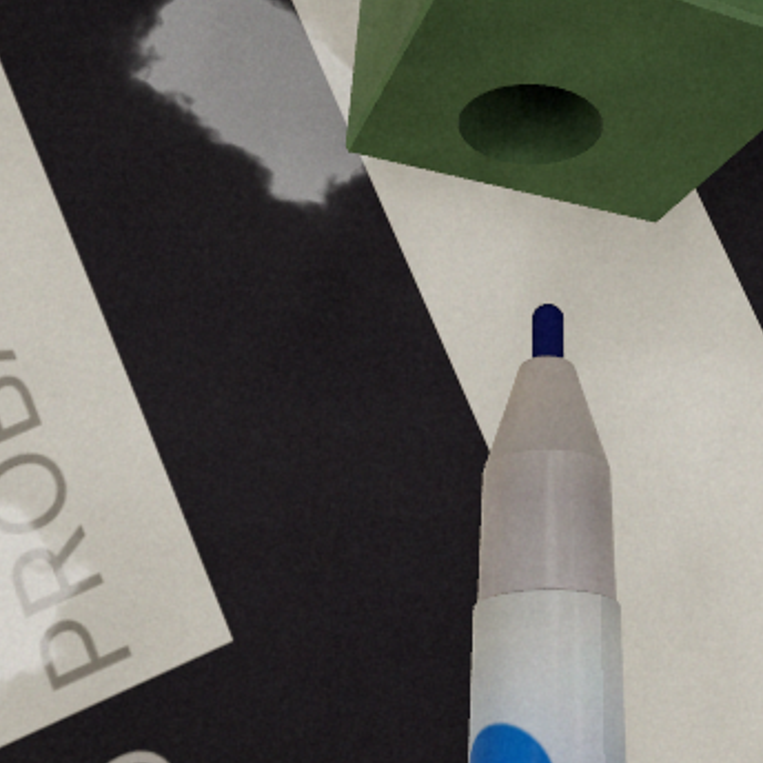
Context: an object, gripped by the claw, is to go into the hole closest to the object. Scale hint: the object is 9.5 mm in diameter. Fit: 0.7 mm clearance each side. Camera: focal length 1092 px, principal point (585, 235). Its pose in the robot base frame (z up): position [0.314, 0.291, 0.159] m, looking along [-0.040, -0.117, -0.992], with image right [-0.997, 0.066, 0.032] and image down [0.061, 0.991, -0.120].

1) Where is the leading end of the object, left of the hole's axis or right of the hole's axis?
Right
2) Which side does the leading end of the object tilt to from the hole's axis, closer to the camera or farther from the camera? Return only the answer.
Farther
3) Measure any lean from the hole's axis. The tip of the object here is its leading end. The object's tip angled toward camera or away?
away
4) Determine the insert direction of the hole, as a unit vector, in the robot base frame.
[-0.06, -0.93, -0.36]
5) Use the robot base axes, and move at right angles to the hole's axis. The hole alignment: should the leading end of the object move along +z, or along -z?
+z
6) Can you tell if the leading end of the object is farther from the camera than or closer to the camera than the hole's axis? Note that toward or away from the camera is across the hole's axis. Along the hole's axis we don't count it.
Farther
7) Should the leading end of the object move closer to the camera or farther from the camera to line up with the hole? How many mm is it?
Closer, 6.3 mm
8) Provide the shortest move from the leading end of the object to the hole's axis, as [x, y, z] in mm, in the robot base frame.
[1.1, -2.3, 5.9]
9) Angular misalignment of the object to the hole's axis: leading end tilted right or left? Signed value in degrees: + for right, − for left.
0
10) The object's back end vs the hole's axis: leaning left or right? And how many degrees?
0°
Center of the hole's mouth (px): (530, 126)
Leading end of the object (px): (547, 306)
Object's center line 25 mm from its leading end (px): (548, 655)
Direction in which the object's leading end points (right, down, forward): [-0.02, -0.85, 0.53]
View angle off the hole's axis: 56°
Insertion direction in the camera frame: [-0.01, -0.88, 0.47]
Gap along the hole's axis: 12.0 mm
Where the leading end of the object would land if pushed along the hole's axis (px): (547, 170)
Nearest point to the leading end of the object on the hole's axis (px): (529, 269)
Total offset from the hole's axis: 6.4 mm
